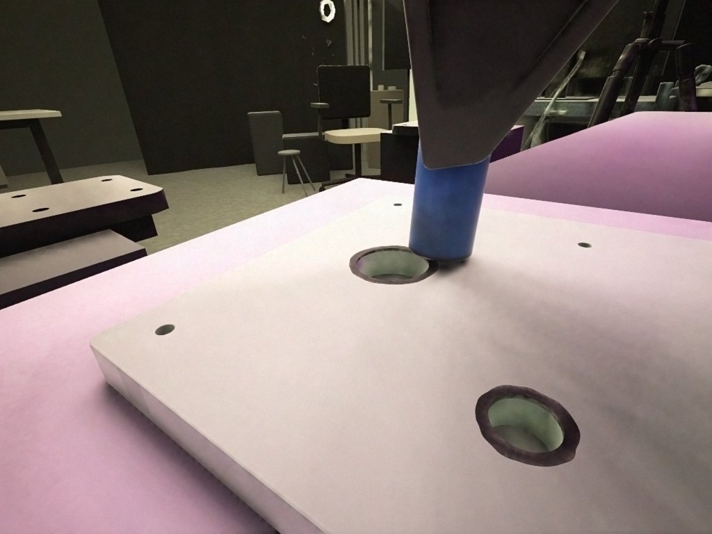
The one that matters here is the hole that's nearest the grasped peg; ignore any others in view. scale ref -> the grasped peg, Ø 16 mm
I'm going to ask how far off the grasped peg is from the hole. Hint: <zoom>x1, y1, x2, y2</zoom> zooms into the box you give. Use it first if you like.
<zoom>280, 130, 530, 380</zoom>
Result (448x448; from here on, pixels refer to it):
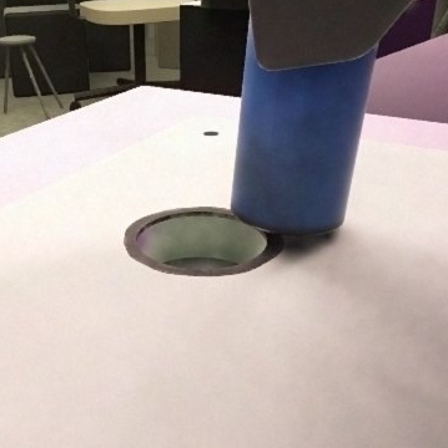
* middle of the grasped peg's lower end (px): [286, 213]
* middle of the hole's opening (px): [200, 237]
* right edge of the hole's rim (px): [267, 240]
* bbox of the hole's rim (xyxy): [136, 211, 267, 269]
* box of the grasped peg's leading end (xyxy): [230, 192, 344, 238]
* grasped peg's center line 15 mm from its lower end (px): [301, 109]
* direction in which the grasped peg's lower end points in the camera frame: [-0.03, 0.89, 0.45]
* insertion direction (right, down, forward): [0.03, 0.89, 0.45]
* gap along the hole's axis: 1.7 mm
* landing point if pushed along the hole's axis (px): [285, 224]
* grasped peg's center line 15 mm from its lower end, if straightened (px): [294, 110]

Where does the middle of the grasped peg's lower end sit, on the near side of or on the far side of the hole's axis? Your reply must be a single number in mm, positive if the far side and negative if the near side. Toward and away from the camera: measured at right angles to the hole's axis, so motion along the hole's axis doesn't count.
5.5

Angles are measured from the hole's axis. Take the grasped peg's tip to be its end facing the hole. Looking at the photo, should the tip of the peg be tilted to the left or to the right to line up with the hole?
To the right.

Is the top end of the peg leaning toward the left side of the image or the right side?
Right side
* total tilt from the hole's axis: 4°
